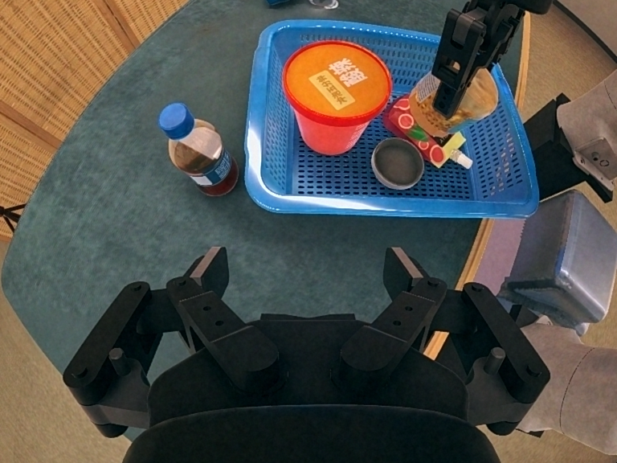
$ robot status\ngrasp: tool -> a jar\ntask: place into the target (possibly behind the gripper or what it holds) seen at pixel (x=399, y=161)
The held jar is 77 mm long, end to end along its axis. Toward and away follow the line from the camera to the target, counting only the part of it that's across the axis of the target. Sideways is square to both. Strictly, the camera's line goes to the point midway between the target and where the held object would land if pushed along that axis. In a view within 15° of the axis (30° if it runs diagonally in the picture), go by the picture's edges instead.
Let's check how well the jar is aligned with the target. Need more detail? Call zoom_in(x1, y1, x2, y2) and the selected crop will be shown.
zoom_in(340, 50, 520, 230)
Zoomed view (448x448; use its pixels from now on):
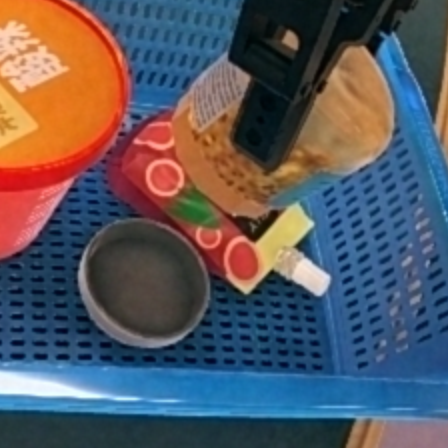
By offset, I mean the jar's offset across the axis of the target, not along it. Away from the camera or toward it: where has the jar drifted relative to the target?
Away from it
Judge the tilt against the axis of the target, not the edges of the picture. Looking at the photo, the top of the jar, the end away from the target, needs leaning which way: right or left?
left
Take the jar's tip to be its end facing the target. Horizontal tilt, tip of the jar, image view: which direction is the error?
Left
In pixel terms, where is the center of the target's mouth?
(148, 277)
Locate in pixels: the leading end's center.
(229, 153)
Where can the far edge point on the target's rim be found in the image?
(177, 236)
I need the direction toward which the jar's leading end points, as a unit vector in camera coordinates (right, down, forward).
[-0.25, 0.10, 0.96]
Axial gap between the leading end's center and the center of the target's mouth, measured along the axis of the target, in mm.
79.7 mm
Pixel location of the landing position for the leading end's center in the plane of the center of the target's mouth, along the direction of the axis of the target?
(172, 234)
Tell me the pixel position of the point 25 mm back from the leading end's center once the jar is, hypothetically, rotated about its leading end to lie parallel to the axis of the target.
(251, 120)
